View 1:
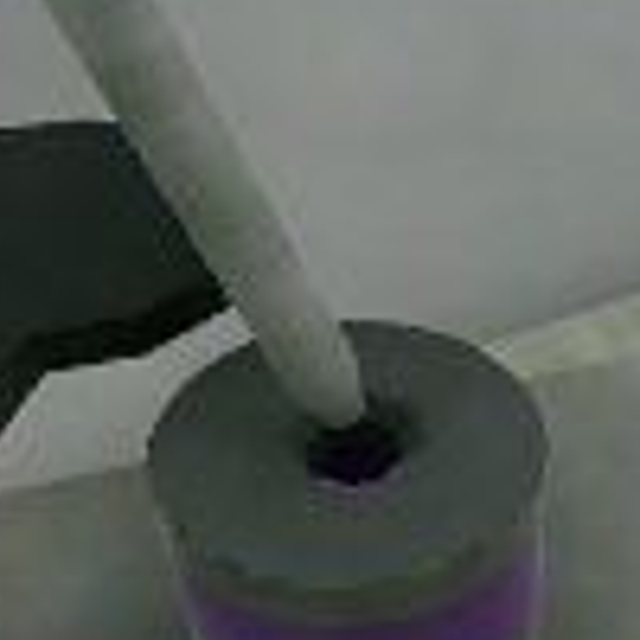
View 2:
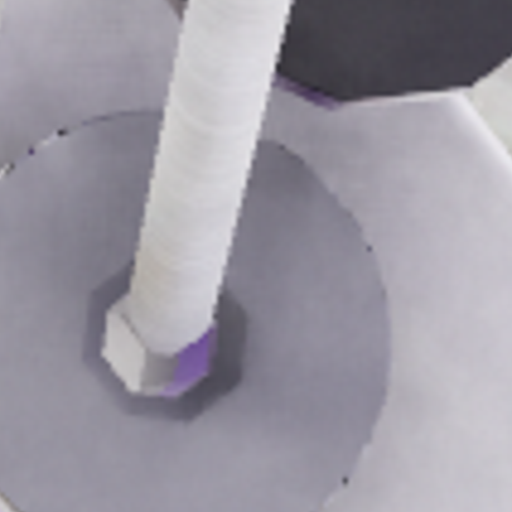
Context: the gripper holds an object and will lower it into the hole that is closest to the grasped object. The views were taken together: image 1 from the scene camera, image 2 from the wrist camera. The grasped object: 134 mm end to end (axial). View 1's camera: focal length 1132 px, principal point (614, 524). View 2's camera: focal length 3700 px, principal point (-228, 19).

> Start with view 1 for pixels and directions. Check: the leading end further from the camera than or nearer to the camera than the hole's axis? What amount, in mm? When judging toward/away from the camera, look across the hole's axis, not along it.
0.5 mm nearer
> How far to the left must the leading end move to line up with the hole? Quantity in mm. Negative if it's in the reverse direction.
-0.2
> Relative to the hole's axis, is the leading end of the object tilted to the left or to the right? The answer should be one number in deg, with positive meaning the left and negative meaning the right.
-20
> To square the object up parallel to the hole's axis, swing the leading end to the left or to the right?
Left
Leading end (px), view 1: (347, 417)
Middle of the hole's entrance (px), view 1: (353, 436)
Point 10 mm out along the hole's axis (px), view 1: (341, 322)
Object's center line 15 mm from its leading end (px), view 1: (240, 236)
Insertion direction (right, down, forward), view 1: [-0.09, 0.69, 0.72]
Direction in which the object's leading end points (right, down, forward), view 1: [0.27, 0.66, 0.70]
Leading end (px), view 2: (163, 335)
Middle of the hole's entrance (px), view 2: (165, 338)
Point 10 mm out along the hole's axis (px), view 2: (197, 327)
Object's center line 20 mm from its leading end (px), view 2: (196, 188)
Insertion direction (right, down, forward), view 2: [-0.08, 0.15, 0.99]
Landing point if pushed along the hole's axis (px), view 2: (156, 338)
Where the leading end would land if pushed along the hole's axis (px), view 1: (350, 441)
